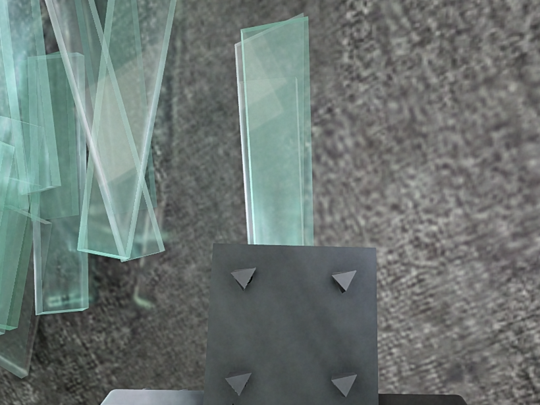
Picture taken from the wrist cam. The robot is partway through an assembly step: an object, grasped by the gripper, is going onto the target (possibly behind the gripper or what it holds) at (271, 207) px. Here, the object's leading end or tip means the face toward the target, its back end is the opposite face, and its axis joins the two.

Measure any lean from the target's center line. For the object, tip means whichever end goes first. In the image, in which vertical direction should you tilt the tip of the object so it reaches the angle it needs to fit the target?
Up
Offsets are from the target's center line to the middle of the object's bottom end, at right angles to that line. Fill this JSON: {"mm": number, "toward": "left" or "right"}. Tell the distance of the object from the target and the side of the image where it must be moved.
{"mm": 7.6, "toward": "left"}
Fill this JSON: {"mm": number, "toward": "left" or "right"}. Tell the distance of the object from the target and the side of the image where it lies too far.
{"mm": 7.6, "toward": "right"}
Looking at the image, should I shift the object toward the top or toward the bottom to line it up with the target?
Shift it toward the bottom of the image.
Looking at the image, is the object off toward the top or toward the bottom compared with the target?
It's off toward the top of the image.
